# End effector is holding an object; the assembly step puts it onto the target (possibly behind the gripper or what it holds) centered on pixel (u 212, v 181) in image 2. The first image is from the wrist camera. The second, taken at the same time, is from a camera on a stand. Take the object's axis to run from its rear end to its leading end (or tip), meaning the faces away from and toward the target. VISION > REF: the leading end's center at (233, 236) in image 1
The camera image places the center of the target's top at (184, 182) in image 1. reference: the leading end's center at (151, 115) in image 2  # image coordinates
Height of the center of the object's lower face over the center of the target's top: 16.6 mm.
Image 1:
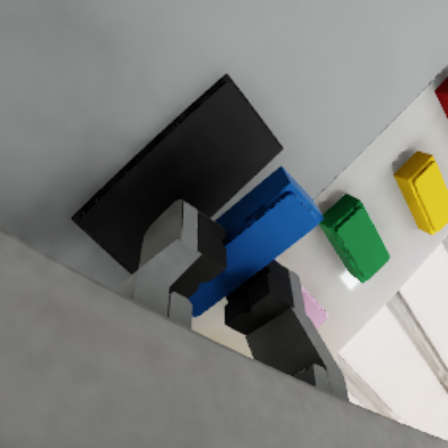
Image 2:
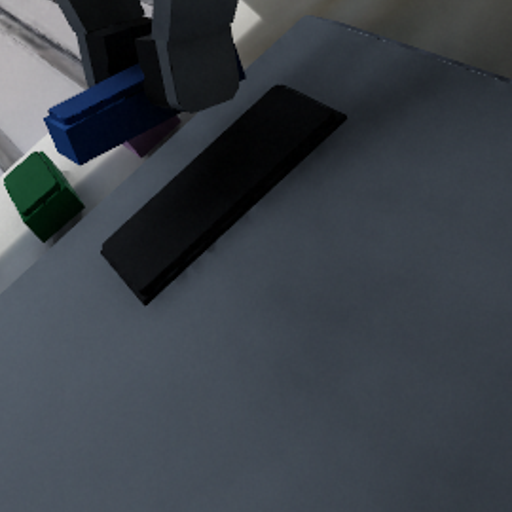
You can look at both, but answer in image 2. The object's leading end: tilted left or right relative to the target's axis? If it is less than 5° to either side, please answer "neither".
left
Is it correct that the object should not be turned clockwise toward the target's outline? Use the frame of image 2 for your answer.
No
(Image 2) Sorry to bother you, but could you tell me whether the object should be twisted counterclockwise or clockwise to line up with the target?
Clockwise
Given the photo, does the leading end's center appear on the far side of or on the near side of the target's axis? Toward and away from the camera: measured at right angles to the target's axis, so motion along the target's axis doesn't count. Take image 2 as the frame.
far side
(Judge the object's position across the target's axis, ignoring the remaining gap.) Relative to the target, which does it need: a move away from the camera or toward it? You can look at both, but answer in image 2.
toward
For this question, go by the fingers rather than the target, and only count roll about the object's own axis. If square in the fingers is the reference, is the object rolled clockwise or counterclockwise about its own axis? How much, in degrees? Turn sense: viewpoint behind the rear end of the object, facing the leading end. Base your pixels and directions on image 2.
clockwise, 8°
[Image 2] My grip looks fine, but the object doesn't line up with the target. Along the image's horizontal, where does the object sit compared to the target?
To the left of it.
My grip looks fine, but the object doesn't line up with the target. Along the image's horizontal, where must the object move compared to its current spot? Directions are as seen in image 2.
To the right of it.
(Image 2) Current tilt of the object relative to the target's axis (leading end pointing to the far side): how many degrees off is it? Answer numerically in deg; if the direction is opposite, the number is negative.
-5
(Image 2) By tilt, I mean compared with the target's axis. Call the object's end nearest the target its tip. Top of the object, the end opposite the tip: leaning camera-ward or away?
Away
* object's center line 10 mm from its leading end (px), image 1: (239, 257)
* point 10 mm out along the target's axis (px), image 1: (194, 191)
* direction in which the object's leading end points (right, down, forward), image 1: [-0.15, -0.55, 0.82]
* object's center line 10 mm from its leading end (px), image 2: (138, 79)
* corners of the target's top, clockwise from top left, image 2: (98, 245), (276, 81), (336, 110), (138, 293)
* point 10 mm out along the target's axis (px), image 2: (188, 153)
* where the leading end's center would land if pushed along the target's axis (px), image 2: (189, 160)
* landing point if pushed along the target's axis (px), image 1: (213, 218)
